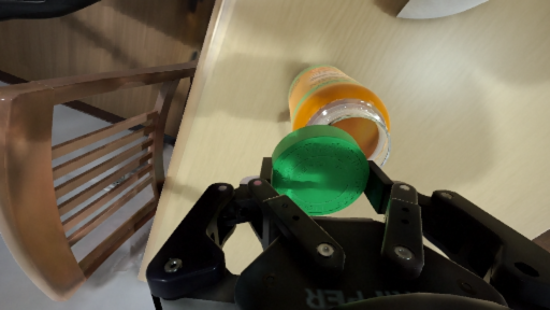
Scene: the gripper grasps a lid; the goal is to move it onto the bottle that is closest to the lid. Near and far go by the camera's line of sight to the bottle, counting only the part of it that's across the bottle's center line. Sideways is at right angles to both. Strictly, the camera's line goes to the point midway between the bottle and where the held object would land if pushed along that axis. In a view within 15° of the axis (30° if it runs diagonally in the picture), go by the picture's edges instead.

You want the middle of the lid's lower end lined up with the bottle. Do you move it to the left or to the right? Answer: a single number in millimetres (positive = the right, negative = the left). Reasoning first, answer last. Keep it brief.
Leading end at (315, 166), bottle at (350, 152)
Gap along the axis ≈ 7.6 mm
Pushed straight on, it lands at (313, 161)
Its miss has a component of 37.4 px to the left
Scale that way ≈ 1.29 px/mm
Offset = 37.4 / 1.29 = 29.0 mm
Answer: 29.0
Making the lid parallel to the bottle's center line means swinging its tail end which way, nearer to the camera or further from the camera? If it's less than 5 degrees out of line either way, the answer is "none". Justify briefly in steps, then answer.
If it were straight, the lid would be seen about 33° from end-on
It's seen about 36° from end-on
Its tail end leans 36 - 33 = 3° further from the camera, so its leading end points nearer to the camera
Answer: none
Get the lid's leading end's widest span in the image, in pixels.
92 px
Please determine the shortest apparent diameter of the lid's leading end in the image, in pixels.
74 px
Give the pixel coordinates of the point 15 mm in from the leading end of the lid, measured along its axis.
(318, 178)
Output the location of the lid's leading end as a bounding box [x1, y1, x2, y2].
[270, 124, 360, 200]
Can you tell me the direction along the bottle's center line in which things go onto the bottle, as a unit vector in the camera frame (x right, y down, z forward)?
[0.03, -0.48, 0.88]
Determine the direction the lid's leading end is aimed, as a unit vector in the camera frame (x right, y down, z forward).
[0.00, -0.52, 0.86]
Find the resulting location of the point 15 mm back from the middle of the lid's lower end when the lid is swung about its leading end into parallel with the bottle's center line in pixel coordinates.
(317, 177)
